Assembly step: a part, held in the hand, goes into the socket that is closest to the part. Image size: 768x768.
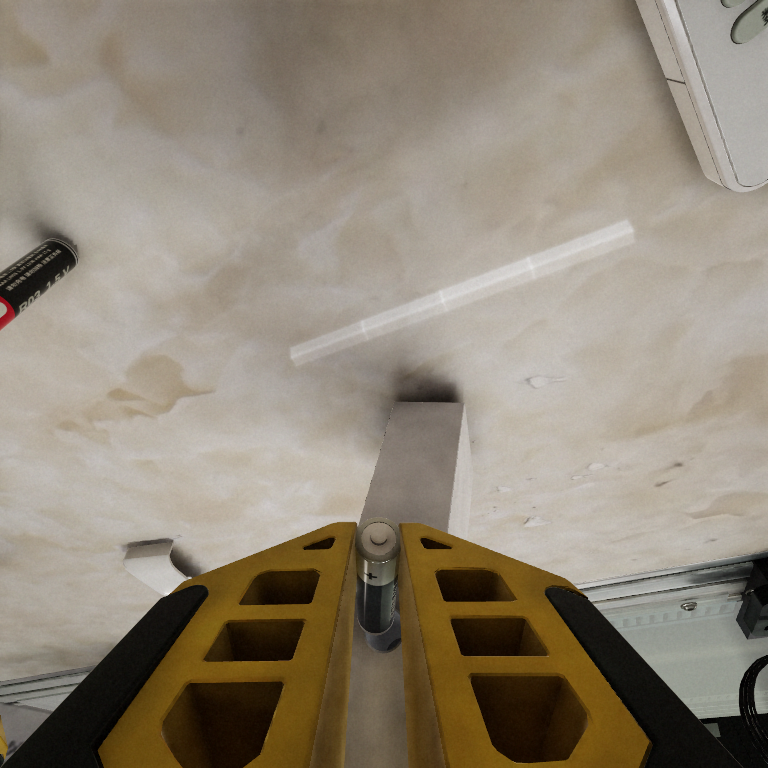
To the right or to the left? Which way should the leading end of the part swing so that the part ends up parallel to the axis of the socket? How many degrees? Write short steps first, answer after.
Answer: Leading end at (375, 616)
30 mm back along its center line: (377, 566)
If it were straight, that would be at (345, 568)
The difference has a component of 31.0 px to the right
At about 4.32 px/mm, that's 31.0 / 4.32 = 7.2 mm
Its tail end leans asin(7.2 / 30) = 14° that way, so its leading end points to the left
Answer: 14° right
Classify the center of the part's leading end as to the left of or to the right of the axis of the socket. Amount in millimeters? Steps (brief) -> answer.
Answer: Leading end at (375, 616), socket at (384, 628)
Gap along the axis ≈ 3.7 mm
Pushed straight in, it lands at (378, 621)
Its miss has a component of 5.6 px to the left
Scale that way ≈ 3.54 px/mm
Offset = 5.6 / 3.54 = 1.6 mm
Answer: 1.6 mm left
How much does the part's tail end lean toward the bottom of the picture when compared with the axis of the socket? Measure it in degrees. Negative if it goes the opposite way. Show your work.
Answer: Leading end at (375, 616)
30 mm back along its center line: (377, 566)
If it were straight, that would be at (345, 568)
The difference has a component of 0.9 px toward the top of the picture
At about 4.43 px/mm, that's 0.9 / 4.43 = 0.2 mm
Its tail end leans asin(0.2 / 30) = 0° that way
Answer: 0
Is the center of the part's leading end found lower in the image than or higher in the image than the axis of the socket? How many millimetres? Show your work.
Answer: Leading end at (375, 616), socket at (384, 628)
Gap along the axis ≈ 3.7 mm
Pushed straight in, it lands at (378, 621)
Its miss has a component of 8.0 px toward the top of the picture
Scale that way ≈ 3.97 px/mm
Offset = 8.0 / 3.97 = 2.0 mm
Answer: 2.0 mm higher
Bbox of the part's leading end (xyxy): [357, 597, 394, 636]
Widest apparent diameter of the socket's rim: 44 px
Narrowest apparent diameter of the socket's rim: 38 px
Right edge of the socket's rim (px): (403, 627)
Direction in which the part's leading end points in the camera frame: [-0.03, 0.75, 0.67]
